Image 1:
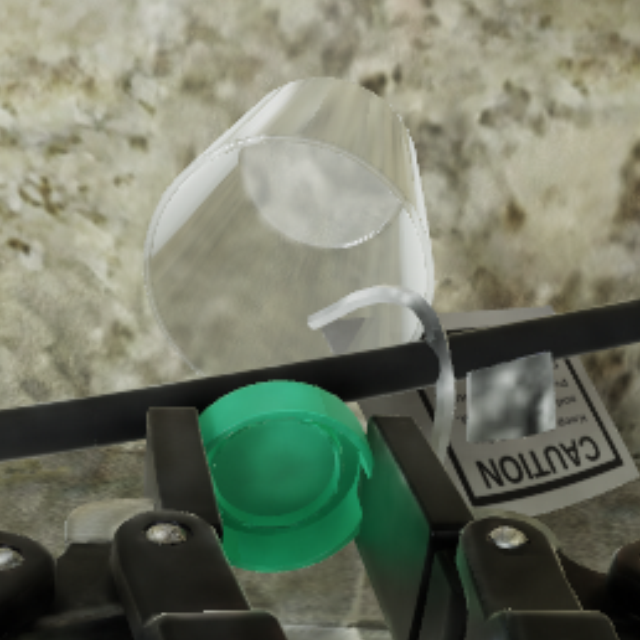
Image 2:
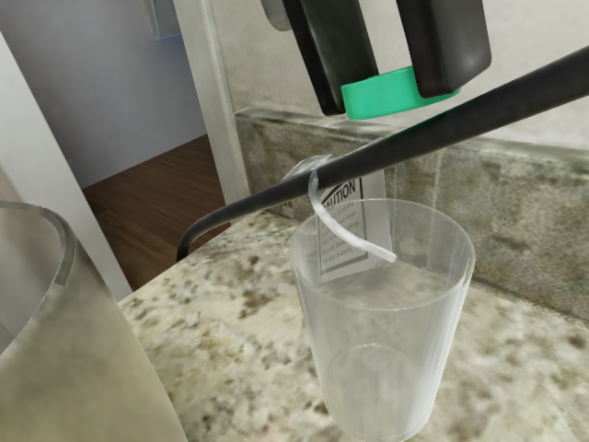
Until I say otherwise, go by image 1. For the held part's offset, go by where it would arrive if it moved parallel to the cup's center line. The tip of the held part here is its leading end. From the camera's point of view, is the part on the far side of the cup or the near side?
The far side

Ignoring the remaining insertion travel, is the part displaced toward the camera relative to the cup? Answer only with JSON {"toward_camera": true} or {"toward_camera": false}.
{"toward_camera": false}

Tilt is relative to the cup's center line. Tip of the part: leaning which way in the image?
Left

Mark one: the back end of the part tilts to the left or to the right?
right

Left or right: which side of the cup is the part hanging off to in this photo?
right

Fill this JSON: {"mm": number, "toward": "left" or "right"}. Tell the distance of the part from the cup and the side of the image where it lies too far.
{"mm": 7, "toward": "right"}

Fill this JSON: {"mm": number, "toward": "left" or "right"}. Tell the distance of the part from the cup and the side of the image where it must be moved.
{"mm": 7, "toward": "left"}
